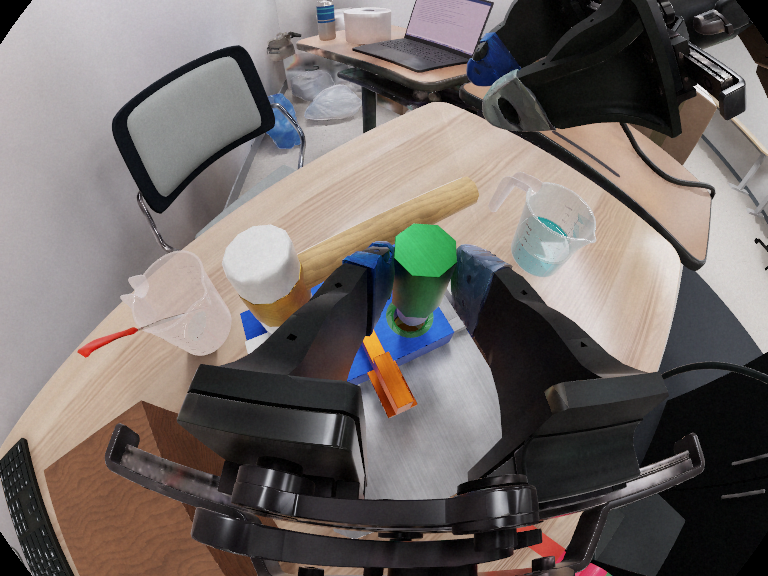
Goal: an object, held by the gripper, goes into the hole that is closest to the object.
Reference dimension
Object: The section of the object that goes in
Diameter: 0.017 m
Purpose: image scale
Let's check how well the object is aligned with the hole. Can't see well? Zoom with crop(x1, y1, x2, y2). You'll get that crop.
crop(310, 200, 480, 370)
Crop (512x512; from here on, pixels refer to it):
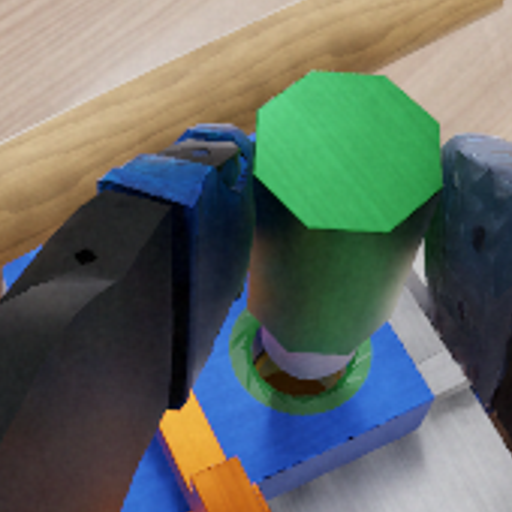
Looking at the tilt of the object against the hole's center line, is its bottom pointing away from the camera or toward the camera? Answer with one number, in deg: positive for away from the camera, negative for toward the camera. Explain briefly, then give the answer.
If it were straight, the object would be seen about 27° from end-on
It's seen about 21° from end-on
Its tail end leans 27 - 21 = 6° toward the camera, so its bottom points away from the camera
Answer: 6
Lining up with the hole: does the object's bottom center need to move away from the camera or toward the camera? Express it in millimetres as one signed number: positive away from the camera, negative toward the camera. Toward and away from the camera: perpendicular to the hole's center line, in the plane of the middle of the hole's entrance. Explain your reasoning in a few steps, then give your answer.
Bottom at (308, 341), hole at (301, 348)
Gap along the axis ≈ 9.8 mm
Pushed straight in, it lands at (304, 364)
Its miss has a component of 15.2 px toward the camera
Scale that way ≈ 4.83 px/mm
Offset = 15.2 / 4.83 = 3.1 mm
Answer: 3.1
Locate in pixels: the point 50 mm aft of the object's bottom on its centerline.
(337, 203)
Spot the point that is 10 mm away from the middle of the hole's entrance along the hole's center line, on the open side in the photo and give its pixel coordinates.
(305, 324)
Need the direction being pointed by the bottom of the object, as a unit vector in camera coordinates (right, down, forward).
[0.01, 0.43, 0.90]
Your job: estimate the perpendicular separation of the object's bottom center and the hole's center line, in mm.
3.3 mm
